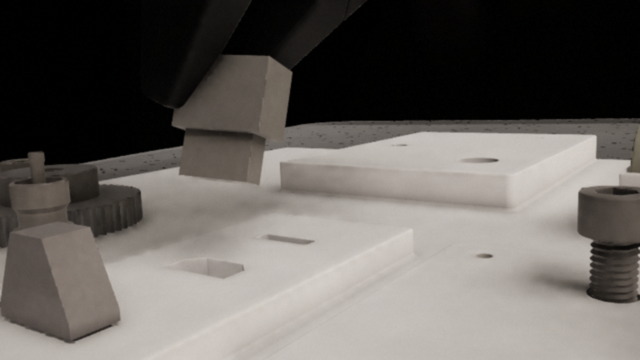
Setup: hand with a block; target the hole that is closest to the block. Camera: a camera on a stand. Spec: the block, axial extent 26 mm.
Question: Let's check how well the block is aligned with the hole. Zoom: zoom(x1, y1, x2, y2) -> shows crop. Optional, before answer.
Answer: zoom(50, 0, 410, 360)
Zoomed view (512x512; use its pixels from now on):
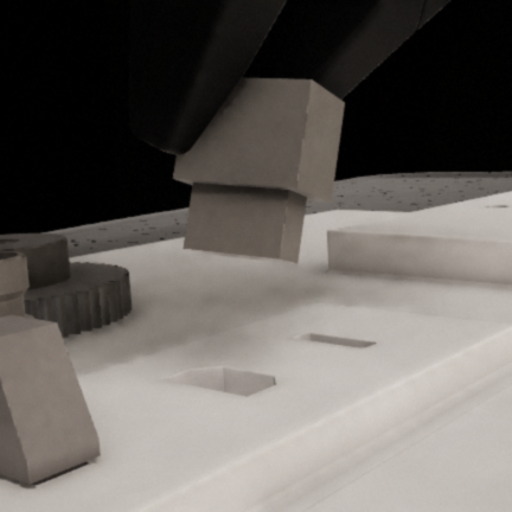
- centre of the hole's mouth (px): (223, 378)
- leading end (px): (243, 256)
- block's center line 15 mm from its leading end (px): (257, 159)
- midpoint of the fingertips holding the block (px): (191, 156)
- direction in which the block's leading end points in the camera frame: [-0.13, 0.99, -0.07]
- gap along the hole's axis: 20.1 mm
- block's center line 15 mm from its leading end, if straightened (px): (237, 157)
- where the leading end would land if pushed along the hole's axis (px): (251, 384)
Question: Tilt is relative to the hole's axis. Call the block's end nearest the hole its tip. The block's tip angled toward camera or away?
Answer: toward
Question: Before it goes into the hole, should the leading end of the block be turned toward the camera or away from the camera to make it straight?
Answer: away
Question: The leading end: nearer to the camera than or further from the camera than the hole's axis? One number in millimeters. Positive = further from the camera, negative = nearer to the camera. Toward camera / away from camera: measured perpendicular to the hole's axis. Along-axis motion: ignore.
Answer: -4.5
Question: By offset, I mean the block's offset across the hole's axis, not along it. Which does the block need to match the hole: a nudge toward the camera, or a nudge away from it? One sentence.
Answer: It needs a nudge away from the camera.
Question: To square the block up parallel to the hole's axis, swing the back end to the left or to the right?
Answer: left
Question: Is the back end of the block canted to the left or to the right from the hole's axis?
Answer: right
